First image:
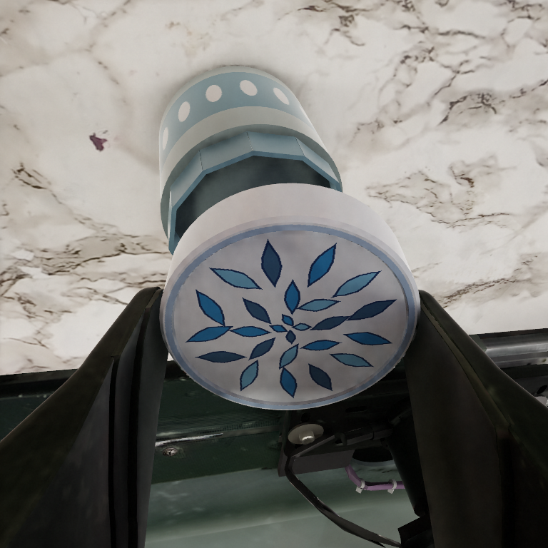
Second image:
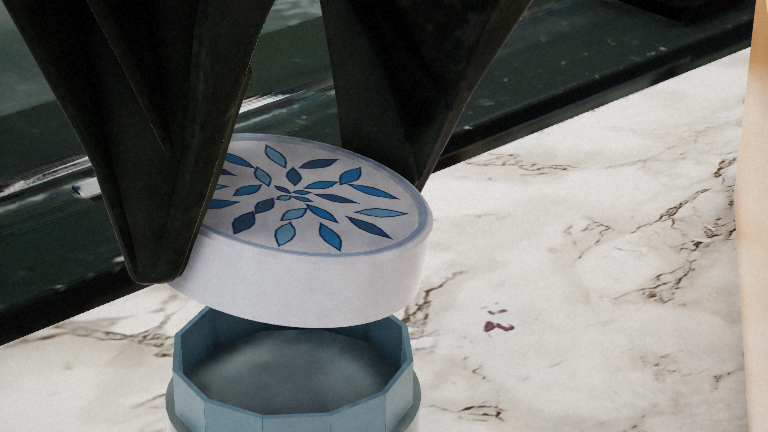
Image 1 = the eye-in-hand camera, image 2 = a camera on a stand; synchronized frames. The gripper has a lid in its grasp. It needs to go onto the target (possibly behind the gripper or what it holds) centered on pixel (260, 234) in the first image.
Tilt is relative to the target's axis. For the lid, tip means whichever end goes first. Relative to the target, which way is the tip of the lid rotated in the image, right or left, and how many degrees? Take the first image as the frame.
Right, 8.3 degrees

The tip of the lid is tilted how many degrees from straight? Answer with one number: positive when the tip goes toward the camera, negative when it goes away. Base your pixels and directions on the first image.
-6.8°

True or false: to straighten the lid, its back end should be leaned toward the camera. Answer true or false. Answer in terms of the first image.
false

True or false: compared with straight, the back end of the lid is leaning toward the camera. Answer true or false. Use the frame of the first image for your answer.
true

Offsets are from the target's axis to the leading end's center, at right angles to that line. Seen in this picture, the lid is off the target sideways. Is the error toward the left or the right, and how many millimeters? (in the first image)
Toward the right, 3.0 mm
